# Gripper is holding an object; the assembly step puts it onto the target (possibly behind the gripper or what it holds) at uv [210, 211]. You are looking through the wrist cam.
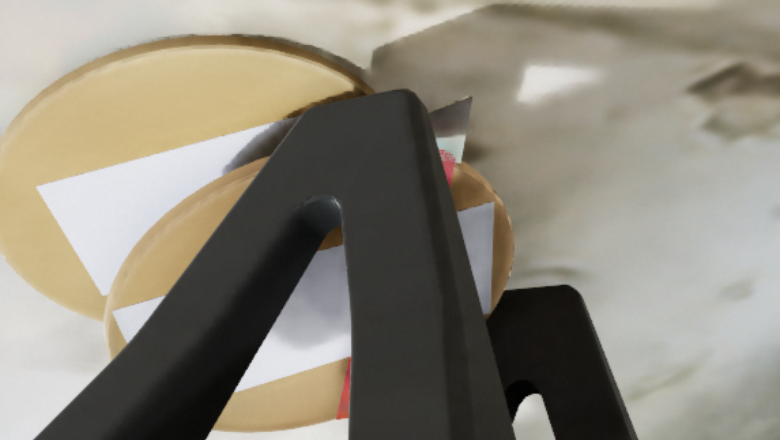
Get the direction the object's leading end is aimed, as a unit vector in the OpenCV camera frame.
[-0.34, -0.71, 0.62]

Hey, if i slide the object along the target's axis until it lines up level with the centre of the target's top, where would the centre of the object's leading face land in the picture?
(304, 231)

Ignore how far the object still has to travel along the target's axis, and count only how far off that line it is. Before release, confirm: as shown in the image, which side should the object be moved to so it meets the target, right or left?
Left

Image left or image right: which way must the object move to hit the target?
Image left

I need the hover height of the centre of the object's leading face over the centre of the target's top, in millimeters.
12

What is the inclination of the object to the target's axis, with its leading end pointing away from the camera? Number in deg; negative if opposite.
+2

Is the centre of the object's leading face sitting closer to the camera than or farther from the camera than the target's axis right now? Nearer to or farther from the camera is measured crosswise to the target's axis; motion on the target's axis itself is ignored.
farther

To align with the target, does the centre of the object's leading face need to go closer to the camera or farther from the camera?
closer

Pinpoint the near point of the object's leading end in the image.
(299, 146)
